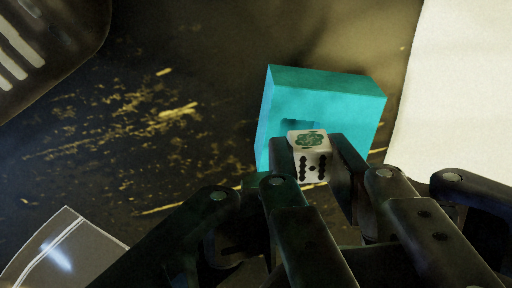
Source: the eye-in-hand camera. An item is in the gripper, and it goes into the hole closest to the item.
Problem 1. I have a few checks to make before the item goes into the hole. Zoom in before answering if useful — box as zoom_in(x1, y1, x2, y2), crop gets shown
zoom_in(240, 70, 360, 190)
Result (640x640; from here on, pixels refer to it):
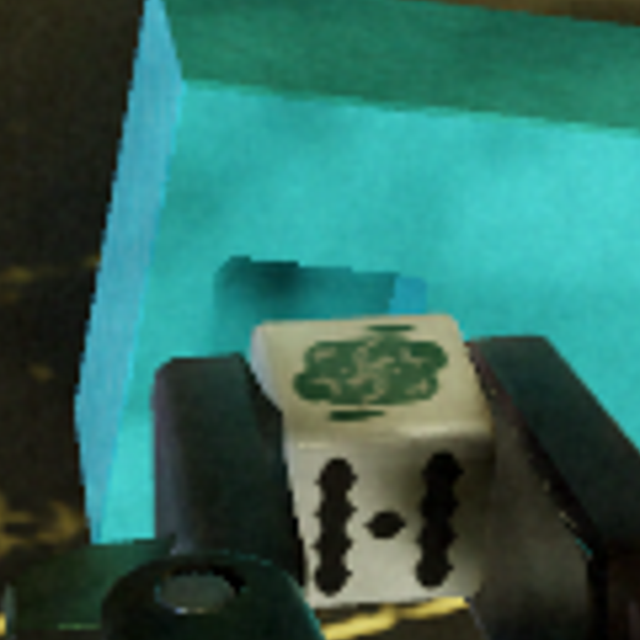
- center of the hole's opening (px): (305, 360)
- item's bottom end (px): (346, 397)
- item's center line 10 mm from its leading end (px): (371, 472)
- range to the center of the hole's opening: 18.6 cm
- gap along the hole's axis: 11.1 mm
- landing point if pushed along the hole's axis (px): (324, 326)

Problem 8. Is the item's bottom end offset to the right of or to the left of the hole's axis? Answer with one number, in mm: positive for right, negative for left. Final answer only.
+2.3

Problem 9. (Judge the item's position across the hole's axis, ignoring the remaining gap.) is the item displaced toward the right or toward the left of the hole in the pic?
toward the right

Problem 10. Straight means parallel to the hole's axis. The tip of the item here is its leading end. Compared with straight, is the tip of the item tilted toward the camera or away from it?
The tip is tilted 3° toward the camera.

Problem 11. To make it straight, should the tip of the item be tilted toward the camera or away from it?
The tip should be tilted 3° away from the camera.

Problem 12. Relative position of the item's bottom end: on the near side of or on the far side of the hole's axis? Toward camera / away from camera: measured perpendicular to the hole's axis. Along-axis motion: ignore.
near side

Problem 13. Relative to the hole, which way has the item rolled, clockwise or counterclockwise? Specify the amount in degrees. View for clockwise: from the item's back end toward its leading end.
9 degrees counterclockwise

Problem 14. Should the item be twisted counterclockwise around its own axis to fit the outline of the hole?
no
